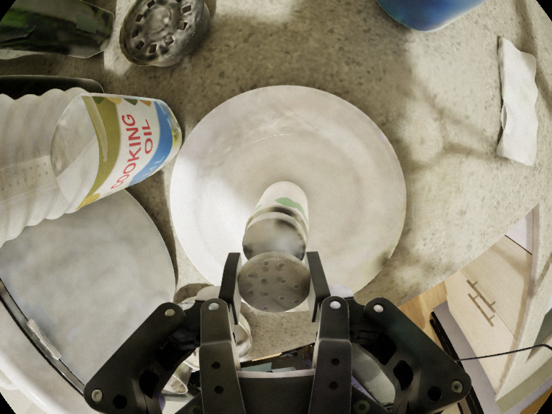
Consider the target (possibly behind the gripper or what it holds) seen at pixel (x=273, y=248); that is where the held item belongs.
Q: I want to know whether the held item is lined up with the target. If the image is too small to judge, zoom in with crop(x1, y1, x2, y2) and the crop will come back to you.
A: crop(200, 180, 350, 330)
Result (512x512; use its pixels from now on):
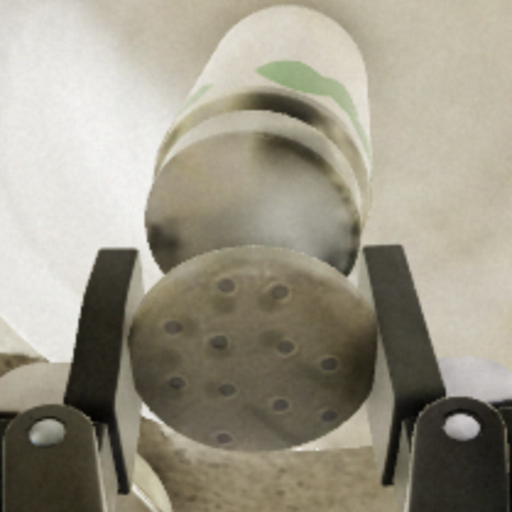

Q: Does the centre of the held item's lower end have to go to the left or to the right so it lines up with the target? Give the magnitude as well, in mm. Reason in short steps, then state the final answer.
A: Leading end at (253, 348), target at (250, 235)
Gap along the axis ≈ 27.9 mm
Pushed straight on, it lands at (271, 258)
Its miss has a component of 25.2 px to the right
Scale that way ≈ 5.38 px/mm
Offset = 25.2 / 5.38 = 4.7 mm
Final answer: Left, 4.7 mm

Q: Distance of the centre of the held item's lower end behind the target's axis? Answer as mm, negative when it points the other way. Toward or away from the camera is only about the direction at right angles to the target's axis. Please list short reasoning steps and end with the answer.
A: Leading end at (253, 348), target at (250, 235)
Gap along the axis ≈ 27.9 mm
Pushed straight on, it lands at (271, 258)
Its miss has a component of 17.6 px away from the viewer
Scale that way ≈ 4.59 px/mm
Offset = 17.6 / 4.59 = 3.8 mm
Final answer: 3.8

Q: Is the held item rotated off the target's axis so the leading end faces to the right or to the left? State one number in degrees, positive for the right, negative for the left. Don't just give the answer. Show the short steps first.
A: Leading end at (253, 348)
10 mm back along its center line: (254, 390)
If it were straight, that would be at (246, 388)
The difference has a component of 8.6 px to the right
At about 6.86 px/mm, that's 8.6 / 6.86 = 1.3 mm
Its back end leans asin(1.3 / 10) = 7° that way, so its leading end points to the left
Final answer: -7

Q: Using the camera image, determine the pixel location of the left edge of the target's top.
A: (142, 211)

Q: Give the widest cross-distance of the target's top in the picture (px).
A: 219 px

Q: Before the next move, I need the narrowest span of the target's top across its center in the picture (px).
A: 188 px

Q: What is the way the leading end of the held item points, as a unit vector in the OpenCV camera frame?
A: [-0.01, -0.34, 0.94]

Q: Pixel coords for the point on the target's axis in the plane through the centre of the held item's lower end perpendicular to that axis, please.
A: (228, 322)

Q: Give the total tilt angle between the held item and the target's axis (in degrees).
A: 7 degrees
